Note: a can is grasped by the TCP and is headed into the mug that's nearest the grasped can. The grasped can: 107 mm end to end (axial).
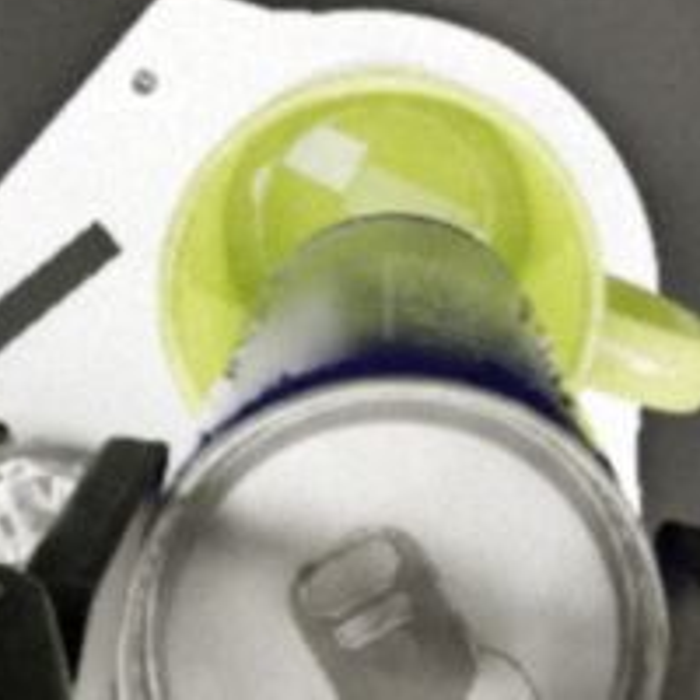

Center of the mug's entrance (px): (384, 297)
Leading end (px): (392, 361)
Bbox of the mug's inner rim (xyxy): [172, 88, 589, 501]
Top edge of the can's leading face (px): (391, 212)
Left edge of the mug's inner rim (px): (172, 300)
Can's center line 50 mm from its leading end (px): (393, 458)
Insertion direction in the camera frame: [-0.09, -0.05, 1.00]
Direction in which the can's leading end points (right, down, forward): [-0.06, -0.04, 1.00]
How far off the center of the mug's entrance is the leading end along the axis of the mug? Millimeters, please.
Hard to tell when looking along the axis: about 13 to 41 mm. A look from the side would settle it.
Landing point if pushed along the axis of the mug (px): (387, 317)
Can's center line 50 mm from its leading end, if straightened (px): (401, 459)
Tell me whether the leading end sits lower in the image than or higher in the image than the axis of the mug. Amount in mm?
Lower, 4 mm
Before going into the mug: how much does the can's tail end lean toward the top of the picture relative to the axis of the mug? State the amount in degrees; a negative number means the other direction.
0
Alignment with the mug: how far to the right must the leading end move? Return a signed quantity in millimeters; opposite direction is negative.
-1
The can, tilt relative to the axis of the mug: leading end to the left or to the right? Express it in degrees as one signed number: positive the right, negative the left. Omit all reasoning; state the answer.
1
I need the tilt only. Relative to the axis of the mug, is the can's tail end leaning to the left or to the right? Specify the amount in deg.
Left, 1°
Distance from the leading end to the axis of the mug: 4 mm
